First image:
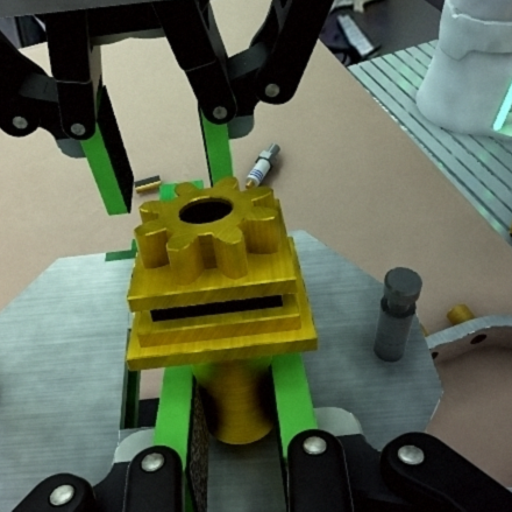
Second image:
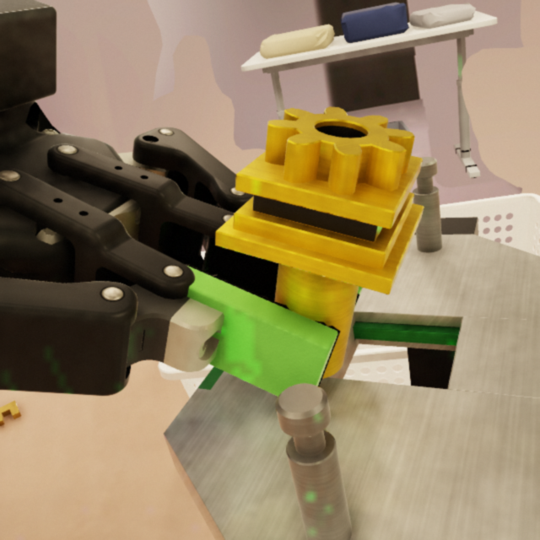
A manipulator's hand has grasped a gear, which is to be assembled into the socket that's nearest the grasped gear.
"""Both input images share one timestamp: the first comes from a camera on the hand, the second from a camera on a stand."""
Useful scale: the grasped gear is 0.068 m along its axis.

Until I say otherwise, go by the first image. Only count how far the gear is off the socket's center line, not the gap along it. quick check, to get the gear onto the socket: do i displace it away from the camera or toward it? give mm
away from the camera, 25 mm
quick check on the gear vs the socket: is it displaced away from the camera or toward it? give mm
toward the camera, 25 mm
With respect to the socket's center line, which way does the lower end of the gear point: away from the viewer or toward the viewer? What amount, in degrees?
16° toward
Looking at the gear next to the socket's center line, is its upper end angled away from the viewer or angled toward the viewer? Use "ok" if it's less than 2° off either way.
away
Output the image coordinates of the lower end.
(240, 412)
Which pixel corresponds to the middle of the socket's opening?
(178, 370)
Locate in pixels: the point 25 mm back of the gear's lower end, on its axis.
(229, 349)
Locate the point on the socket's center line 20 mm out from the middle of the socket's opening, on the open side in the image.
(166, 338)
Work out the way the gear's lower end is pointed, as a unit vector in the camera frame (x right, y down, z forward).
[0.14, 0.85, 0.51]
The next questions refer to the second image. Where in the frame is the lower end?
(306, 354)
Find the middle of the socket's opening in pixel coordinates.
(394, 345)
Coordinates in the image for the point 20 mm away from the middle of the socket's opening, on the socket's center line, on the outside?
(388, 290)
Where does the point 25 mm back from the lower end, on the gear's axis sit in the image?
(317, 283)
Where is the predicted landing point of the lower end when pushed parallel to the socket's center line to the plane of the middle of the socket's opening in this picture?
(311, 379)
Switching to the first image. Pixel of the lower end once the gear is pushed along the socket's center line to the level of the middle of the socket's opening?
(243, 425)
